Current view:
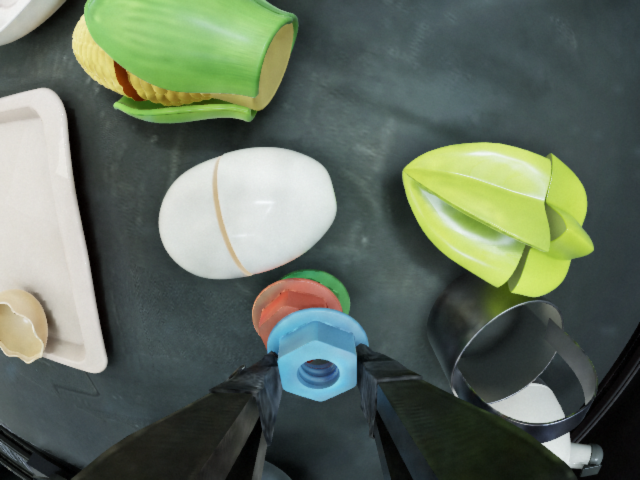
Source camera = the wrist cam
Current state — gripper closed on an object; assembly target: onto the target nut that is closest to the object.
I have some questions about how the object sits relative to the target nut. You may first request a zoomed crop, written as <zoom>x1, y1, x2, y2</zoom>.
<zoom>190, 240, 390, 440</zoom>
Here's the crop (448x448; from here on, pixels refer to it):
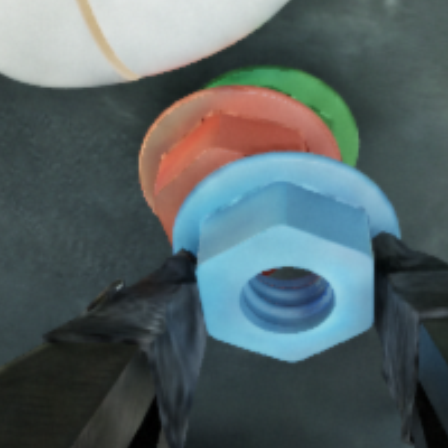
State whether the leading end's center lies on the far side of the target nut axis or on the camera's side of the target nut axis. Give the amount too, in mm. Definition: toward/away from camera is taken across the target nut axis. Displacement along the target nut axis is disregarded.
Far side, 2 mm
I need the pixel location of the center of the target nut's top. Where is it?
[238, 220]
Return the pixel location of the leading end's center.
[286, 242]
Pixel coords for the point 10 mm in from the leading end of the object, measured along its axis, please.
[287, 286]
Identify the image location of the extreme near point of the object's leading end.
[290, 147]
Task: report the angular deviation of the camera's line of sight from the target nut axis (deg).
38°
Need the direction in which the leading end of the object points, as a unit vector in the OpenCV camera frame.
[-0.02, -0.33, 0.94]
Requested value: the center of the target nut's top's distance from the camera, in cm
10.9 cm
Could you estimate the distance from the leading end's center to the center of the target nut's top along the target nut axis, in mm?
3 mm
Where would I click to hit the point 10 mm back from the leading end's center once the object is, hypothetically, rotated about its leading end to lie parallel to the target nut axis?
[287, 287]
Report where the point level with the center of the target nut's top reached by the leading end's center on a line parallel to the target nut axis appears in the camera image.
[286, 232]
